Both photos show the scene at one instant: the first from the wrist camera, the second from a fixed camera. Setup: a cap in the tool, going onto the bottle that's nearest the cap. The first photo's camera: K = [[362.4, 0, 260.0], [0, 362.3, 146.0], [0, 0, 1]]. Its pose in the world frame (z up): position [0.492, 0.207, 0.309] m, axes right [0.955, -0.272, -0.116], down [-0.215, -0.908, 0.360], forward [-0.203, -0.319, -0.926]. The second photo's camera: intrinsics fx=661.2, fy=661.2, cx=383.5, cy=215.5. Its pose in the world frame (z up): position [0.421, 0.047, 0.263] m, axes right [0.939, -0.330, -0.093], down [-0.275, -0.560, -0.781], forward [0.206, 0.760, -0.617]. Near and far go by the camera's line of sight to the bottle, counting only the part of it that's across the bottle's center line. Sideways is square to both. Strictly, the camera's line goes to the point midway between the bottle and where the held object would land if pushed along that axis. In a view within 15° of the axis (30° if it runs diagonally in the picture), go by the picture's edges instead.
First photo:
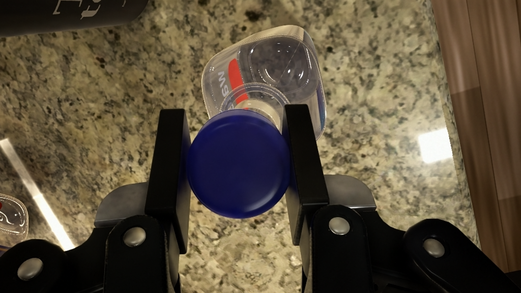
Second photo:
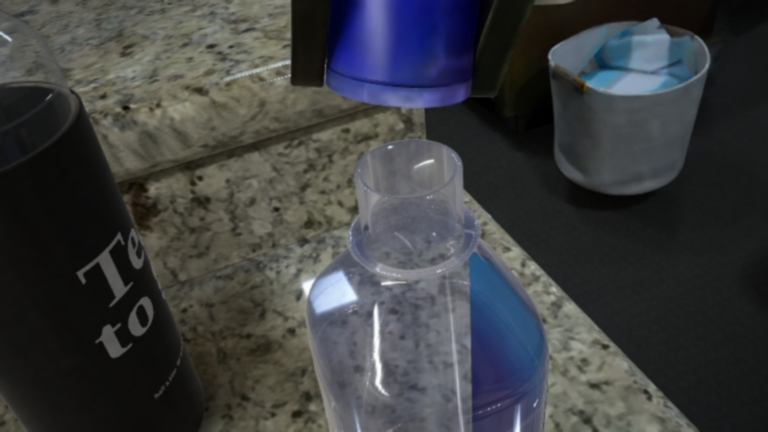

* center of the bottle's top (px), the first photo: (249, 134)
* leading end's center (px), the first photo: (239, 154)
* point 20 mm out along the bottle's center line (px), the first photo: (241, 154)
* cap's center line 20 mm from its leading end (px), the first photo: (239, 167)
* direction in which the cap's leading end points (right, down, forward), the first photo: [-0.06, -0.17, 0.98]
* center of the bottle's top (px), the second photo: (407, 168)
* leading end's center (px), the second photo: (397, 86)
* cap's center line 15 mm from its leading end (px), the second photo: (403, 13)
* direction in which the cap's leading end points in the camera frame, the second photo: [-0.07, 0.90, 0.44]
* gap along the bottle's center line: 21 mm
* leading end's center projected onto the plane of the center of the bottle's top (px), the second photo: (405, 167)
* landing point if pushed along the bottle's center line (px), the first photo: (248, 133)
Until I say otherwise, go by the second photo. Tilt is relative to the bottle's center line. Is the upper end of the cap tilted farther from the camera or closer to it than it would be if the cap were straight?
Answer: farther
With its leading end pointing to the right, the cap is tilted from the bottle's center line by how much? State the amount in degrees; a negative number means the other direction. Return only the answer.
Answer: -10
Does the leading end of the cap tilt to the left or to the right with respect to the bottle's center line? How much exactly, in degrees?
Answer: left, 10°
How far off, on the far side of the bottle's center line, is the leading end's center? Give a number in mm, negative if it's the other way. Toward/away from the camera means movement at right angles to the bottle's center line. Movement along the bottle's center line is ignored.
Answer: 0
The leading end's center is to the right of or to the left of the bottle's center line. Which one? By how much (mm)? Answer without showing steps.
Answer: left, 1 mm
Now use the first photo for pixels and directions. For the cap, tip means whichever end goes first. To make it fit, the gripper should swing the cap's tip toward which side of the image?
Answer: Right
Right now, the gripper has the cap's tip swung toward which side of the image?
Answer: Left
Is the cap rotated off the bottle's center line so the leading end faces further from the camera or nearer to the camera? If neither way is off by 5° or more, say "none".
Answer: further
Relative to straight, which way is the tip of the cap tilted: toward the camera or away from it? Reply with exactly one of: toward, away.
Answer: away
